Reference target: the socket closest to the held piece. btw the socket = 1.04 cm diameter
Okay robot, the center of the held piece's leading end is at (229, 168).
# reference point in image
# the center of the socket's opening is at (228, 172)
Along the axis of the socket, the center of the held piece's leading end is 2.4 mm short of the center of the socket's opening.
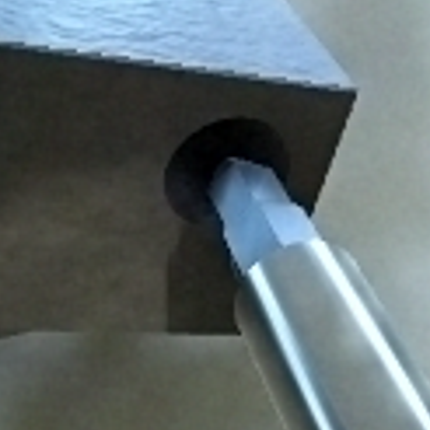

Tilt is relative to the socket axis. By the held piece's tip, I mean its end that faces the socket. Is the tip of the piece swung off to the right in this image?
Yes.
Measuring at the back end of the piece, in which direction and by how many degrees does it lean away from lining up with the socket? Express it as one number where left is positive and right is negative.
+2°
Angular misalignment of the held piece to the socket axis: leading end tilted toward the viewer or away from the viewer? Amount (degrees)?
away, 5 deg
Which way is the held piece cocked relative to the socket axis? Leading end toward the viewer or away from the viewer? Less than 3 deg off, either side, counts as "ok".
away
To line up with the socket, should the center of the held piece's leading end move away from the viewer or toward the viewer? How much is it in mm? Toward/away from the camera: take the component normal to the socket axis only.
away, 1.9 mm
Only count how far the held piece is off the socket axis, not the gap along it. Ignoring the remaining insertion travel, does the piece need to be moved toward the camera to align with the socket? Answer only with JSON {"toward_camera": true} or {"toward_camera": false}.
{"toward_camera": false}
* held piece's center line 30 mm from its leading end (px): (330, 356)
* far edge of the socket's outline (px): (255, 214)
